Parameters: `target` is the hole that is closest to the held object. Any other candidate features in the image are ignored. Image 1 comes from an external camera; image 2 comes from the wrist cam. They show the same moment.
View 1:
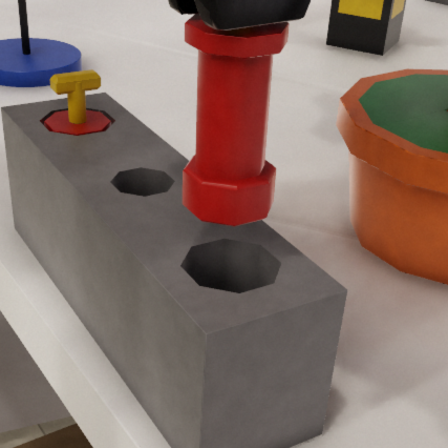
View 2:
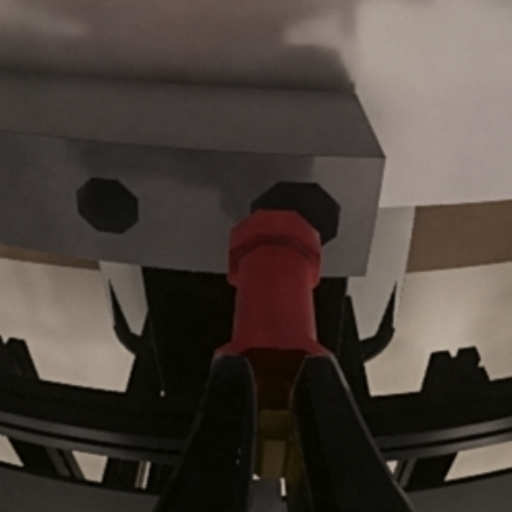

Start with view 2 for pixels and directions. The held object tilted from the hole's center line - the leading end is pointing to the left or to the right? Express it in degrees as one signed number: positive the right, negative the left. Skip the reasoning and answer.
1
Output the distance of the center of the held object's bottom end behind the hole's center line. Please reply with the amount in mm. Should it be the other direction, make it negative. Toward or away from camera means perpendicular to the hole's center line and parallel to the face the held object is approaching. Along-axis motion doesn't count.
-2
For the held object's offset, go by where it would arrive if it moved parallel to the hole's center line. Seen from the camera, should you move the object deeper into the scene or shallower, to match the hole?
Deeper
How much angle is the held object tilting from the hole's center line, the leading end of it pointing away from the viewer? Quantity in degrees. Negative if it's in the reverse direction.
0
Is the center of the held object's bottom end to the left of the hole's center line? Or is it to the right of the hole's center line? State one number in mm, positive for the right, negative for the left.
-5
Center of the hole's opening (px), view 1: [231, 264]
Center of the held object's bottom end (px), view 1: [228, 206]
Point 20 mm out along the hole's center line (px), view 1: [237, 184]
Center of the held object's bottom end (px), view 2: [274, 243]
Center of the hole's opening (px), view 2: [294, 220]
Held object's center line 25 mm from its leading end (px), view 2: [273, 322]
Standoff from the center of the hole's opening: 12 mm
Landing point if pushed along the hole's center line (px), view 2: [273, 214]
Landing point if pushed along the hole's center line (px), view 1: [225, 252]
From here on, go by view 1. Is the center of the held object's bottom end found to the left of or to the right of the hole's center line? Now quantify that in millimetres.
2 mm left
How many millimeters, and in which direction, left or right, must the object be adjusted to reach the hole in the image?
2 mm, right
